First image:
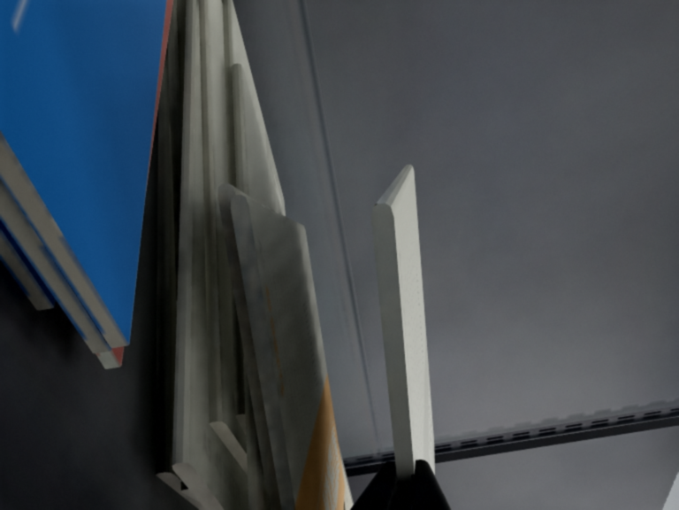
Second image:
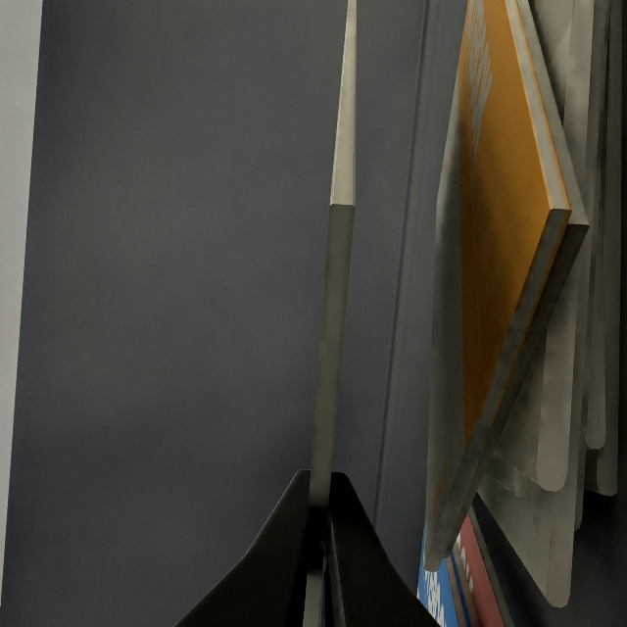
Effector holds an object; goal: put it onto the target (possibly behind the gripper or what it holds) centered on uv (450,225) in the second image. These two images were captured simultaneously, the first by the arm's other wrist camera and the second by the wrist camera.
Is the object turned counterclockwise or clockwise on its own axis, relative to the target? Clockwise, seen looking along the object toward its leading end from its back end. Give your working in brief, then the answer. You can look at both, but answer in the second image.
Across its leading end, its midline runs from [329, 394] to [356, 21]
Matched to the target, that would run from [330, 376] to [356, 32]
So it's rolled about 8° counterclockwise
Answer: Counterclockwise

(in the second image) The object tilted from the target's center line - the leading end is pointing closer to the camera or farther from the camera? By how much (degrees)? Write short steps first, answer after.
Leading end at [339, 255]
10 mm back along its center line: [309, 253]
If it were straight, that would be at [310, 253]
The difference has a component of 0.7 px closer to the camera
At about 0.55 px/mm, that's 0.7 / 0.55 = 1.3 mm
Its back end leans asin(1.3 / 10) = 7° that way, so its leading end points farther from the camera
Answer: Farther, 7°

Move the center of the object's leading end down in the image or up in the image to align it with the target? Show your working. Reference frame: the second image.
Leading end at [339, 255], target at [450, 225]
Gap along the axis ≈ 36.7 mm
Pushed straight on, it lands at [452, 264]
Its miss has a component of 38.5 px down in the image
Scale that way ≈ 2.97 px/mm
Offset = 38.5 / 2.97 = 13.0 mm
Answer: Up

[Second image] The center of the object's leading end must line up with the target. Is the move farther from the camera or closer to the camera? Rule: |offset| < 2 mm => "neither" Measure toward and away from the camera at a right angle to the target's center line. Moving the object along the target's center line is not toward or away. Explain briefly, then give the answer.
The second image: leading end at [339, 255], target at [450, 225]
The first image: leading end at [412, 375], target at [311, 370]
Let g be the gap along the axis, d the offset away from the second image's camera, and s the offset downward in the second image
s ≈ 13.0 mm
In the second image it looks 34.8 mm out along the axis: 1.0 g + 0.08 d = 34.8
In the first image it looks 7.1 mm across the axis (down is positive): -0.73 d - 0.68 s = 7.1
Solving: g = 36.5 mm, d = -21.8 mm
Answer: Farther

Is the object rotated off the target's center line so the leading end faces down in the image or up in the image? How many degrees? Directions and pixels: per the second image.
Up, 1°

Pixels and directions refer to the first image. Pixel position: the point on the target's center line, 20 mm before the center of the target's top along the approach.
[362, 362]

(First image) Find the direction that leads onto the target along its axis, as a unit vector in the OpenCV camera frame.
[-0.99, 0.16, 0.02]

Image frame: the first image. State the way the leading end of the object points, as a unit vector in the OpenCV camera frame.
[-0.99, 0.09, 0.14]

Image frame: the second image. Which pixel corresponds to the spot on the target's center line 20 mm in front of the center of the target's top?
[394, 222]

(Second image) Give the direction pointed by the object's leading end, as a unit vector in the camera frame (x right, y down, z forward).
[1.00, 0.06, -0.03]

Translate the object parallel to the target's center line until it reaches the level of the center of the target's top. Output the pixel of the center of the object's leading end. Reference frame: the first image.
[308, 391]

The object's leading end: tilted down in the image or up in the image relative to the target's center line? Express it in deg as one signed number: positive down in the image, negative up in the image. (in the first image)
-5

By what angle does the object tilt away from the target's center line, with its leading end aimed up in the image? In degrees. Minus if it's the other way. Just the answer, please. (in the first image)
+5

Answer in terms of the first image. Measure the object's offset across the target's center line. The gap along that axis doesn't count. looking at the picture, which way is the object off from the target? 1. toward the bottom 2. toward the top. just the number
1
